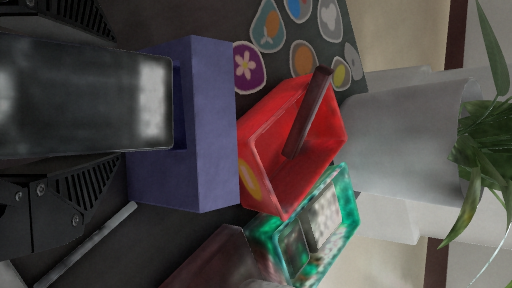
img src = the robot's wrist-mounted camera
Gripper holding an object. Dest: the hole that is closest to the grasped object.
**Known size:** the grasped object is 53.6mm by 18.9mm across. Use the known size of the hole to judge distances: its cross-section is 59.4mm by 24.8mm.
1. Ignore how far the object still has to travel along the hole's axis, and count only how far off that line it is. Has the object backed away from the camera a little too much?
No

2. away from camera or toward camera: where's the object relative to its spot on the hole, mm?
toward camera, 15.8 mm

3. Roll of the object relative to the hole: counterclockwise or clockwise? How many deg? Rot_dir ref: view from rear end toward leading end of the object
5 degrees clockwise

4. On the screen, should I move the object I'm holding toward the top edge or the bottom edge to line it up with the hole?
bottom

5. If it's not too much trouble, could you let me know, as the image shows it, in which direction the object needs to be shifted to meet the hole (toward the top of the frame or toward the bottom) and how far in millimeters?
Toward the bottom of the frame, 2.1 mm

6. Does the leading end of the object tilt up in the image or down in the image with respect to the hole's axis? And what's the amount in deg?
1 degree down

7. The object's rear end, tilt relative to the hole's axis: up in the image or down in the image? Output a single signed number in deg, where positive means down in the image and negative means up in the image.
-1
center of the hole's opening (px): (173, 106)
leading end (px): (165, 103)
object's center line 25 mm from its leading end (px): (128, 101)
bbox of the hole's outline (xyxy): [160, 61, 186, 151]
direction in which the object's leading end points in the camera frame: [0.66, -0.04, 0.75]
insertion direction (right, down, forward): [0.66, -0.06, 0.75]
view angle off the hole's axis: 53 degrees
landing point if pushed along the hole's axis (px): (188, 103)
